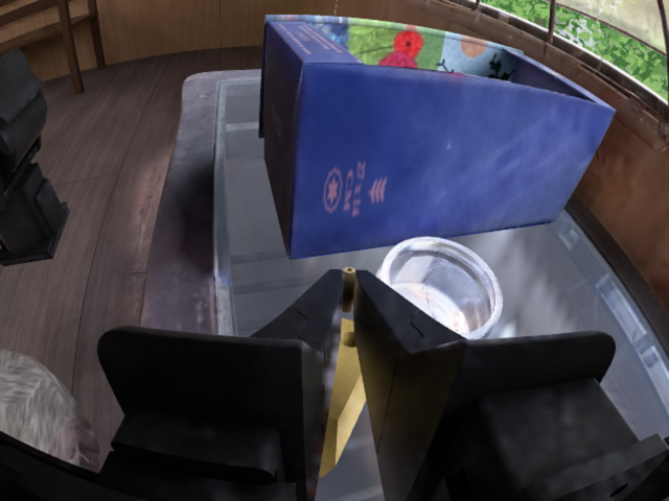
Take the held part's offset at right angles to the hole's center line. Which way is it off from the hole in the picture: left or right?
Left
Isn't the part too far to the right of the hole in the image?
No
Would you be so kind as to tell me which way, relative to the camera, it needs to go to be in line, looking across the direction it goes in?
Away from the camera
